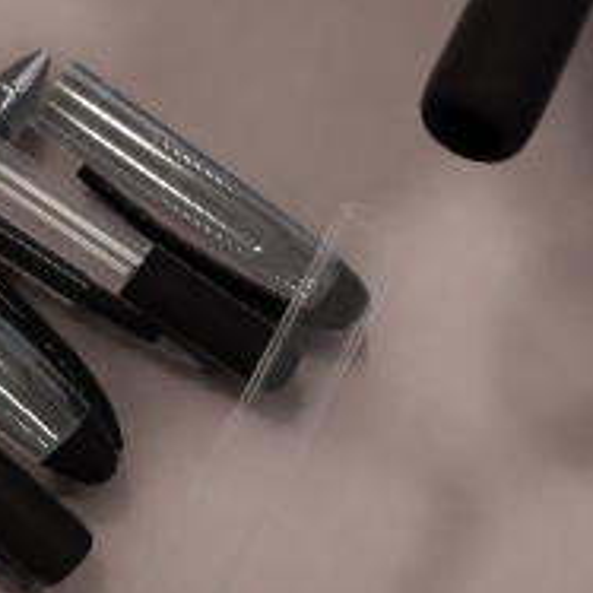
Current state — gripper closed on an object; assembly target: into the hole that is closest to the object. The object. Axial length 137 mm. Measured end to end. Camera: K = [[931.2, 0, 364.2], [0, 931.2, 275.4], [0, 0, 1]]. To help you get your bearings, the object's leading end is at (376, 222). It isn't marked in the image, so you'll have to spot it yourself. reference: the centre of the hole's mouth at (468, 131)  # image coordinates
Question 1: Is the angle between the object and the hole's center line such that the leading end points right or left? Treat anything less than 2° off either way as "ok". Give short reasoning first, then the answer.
Leading end at (376, 222)
20 mm back along its center line: (247, 473)
If it were straight, that would be at (247, 472)
The difference has a component of 1.0 px left
At about 14.77 px/mm, that's 1.0 / 14.77 = 0.1 mm
Its rear end leans asin(0.1 / 20) = 0° that way
Answer: ok
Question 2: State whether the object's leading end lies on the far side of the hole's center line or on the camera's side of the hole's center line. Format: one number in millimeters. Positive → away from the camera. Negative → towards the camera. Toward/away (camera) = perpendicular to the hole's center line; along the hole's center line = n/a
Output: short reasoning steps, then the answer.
Leading end at (376, 222), hole at (468, 131)
Gap along the axis ≈ 10.9 mm
Pushed straight in, it lands at (437, 103)
Its miss has a component of 10.6 px towards the camera
Scale that way ≈ 6.36 px/mm
Offset = 10.6 / 6.36 = 1.7 mm
Answer: -1.7
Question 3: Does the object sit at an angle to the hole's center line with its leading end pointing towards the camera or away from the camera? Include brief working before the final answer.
If it were straight, the object would be seen about 69° from end-on
It's seen about 77° from end-on
Its rear end leans 77 - 69 = 8° away from the camera, so its leading end points towards the camera
Answer: towards
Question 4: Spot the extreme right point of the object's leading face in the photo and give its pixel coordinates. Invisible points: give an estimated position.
(411, 239)
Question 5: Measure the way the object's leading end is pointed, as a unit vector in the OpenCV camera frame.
[0.45, -0.88, 0.18]
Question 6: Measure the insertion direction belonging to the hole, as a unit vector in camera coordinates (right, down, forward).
[0.43, -0.85, 0.31]
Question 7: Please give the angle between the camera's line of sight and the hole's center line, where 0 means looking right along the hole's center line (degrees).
61°
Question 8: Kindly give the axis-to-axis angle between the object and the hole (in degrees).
8°
